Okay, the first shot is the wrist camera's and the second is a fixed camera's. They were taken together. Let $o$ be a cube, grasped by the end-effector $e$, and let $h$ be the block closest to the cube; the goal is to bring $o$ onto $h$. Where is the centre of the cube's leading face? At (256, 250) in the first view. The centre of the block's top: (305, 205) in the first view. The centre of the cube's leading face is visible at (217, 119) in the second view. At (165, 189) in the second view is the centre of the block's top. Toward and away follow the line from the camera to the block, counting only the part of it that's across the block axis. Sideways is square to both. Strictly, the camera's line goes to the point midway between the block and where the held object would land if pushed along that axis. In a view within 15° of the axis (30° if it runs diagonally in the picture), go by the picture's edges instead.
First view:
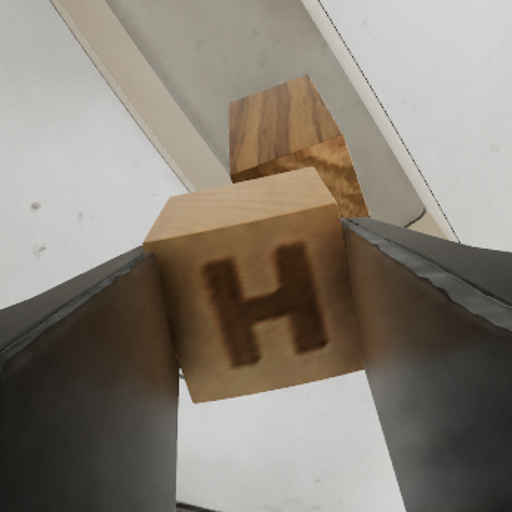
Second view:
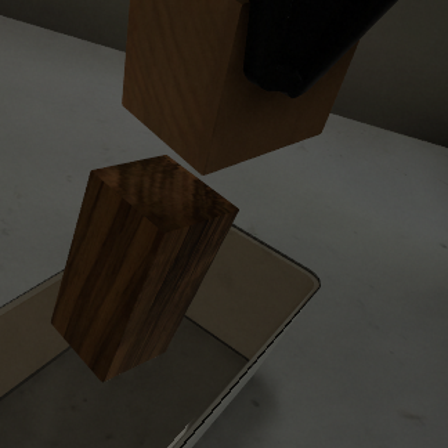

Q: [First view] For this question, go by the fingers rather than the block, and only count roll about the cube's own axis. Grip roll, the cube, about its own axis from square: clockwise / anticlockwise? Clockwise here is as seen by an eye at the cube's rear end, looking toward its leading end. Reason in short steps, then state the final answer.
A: Across its leading end, its midline runs from (186, 264) to (328, 234)
Square in the fingers, that would run from (184, 257) to (329, 241)
So it's rolled about 6° anticlockwise
=> anticlockwise
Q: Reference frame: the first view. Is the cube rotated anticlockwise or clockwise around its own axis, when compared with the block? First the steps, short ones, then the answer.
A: Across its leading end, its midline runs from (186, 264) to (328, 234)
Matched to the block, that would run from (189, 273) to (325, 225)
So it's rolled about 8° clockwise
=> clockwise
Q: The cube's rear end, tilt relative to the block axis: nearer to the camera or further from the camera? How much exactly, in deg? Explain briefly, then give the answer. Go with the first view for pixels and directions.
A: If it were straight, the cube would be seen about 33° from end-on
It's seen about 19° from end-on
Its rear end leans 33 - 19 = 14° nearer to the camera, so its leading end points further from the camera
=> 14 degrees nearer
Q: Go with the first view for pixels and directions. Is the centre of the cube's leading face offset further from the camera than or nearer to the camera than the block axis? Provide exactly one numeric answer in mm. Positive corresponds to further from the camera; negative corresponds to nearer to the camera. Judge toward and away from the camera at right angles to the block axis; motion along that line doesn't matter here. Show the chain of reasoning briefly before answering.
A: The first view: leading end at (256, 250), block at (305, 205)
The second view: leading end at (217, 119), block at (165, 189)
Let g be the gap along the axis, d the offset away from the first view's camera, and s the offset to the right in the first view
s ≈ -12.6 mm
In the first view it looks 6.3 mm out along the axis: 0.49 g + 0.87 d + 0.08 s = 6.3
In the second view it looks 16.6 mm out along the axis: 0.89 g + 0.33 d + 0.33 s = 16.6
Solving: g = 25.5 mm, d = -6.0 mm
=> -6.0
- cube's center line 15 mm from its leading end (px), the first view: (258, 278)
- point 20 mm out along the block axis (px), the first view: (317, 247)
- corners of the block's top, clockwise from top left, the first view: (228, 175), (343, 133), (375, 230), (269, 268)
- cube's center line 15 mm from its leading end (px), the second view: (234, 45)
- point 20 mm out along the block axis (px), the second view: (194, 115)
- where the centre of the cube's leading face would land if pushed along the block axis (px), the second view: (174, 219)
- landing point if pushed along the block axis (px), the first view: (251, 194)
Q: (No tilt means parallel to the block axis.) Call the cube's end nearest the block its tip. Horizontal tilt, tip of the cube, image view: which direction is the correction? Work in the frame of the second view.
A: Left
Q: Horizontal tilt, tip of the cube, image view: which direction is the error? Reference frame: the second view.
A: Right
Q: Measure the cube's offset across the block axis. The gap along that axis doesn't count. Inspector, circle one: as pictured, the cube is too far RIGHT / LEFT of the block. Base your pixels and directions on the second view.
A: Right
